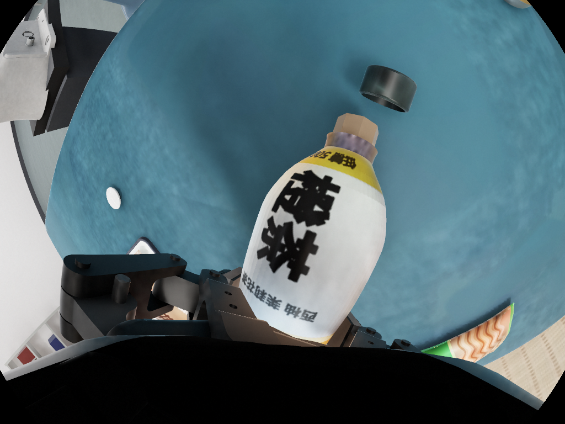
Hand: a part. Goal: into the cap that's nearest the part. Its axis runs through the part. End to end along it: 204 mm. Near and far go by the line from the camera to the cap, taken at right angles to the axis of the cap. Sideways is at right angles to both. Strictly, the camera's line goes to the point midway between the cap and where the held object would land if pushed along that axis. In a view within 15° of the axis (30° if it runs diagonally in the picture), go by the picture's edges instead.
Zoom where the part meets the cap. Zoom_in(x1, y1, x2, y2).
zoom_in(260, 10, 510, 260)
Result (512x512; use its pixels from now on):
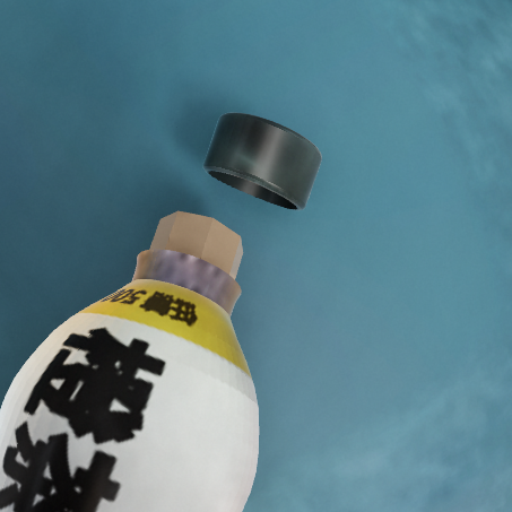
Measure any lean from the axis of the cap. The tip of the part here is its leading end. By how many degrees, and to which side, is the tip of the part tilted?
3° to the left
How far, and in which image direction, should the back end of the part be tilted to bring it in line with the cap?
3° to the left
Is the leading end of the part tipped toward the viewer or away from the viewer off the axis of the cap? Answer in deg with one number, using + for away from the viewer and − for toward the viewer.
25
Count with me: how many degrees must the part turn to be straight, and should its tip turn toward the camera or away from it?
25 degrees, toward the camera.
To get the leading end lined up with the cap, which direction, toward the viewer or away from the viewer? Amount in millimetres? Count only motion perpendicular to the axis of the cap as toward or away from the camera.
Unclear from this view: probably between 4.0 mm toward and 7.0 mm away. I'd look again from closer, or from another side.
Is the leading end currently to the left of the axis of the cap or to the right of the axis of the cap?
Left
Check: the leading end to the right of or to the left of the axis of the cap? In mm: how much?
Left, 8.7 mm
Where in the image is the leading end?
[202, 235]
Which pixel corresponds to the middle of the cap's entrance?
[252, 189]
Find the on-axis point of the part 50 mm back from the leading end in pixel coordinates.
[142, 406]
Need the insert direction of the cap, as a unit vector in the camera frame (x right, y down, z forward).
[0.28, -0.84, -0.46]
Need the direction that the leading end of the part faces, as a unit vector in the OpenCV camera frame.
[0.36, -0.93, -0.05]
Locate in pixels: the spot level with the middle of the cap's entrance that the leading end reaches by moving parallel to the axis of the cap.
[223, 177]
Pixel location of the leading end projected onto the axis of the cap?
[231, 247]
